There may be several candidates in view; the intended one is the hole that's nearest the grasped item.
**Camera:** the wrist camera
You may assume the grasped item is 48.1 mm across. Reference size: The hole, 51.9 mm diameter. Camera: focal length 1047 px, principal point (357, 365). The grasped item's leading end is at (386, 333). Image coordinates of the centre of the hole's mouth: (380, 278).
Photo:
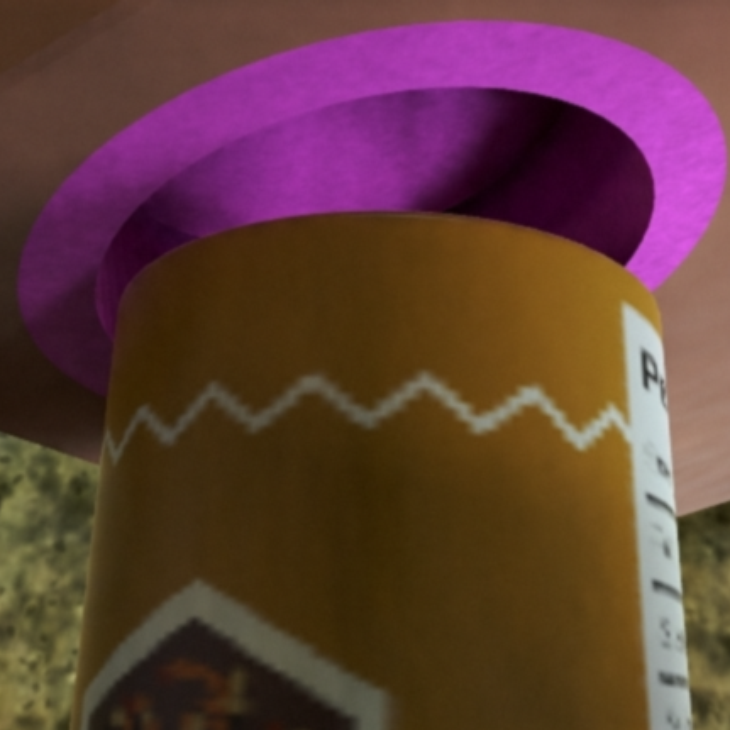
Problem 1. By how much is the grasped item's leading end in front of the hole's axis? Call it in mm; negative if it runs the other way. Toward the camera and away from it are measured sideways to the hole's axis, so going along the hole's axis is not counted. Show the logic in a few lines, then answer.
Leading end at (386, 333), hole at (380, 278)
Gap along the axis ≈ 5.7 mm
Pushed straight in, it lands at (374, 280)
Its miss has a component of 0.6 px away from the viewer
Scale that way ≈ 5.3 px/mm
Offset = 0.6 / 5.3 = 0.1 mm
Final answer: -0.1
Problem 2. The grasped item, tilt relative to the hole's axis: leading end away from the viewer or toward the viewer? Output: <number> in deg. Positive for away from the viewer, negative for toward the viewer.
-4
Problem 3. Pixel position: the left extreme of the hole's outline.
(112, 342)
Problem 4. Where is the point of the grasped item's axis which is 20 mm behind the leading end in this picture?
(382, 552)
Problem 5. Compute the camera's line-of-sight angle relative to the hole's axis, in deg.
60
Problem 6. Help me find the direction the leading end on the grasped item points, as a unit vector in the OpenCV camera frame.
[0.03, -0.94, 0.34]
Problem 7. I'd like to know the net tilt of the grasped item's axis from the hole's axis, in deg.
14
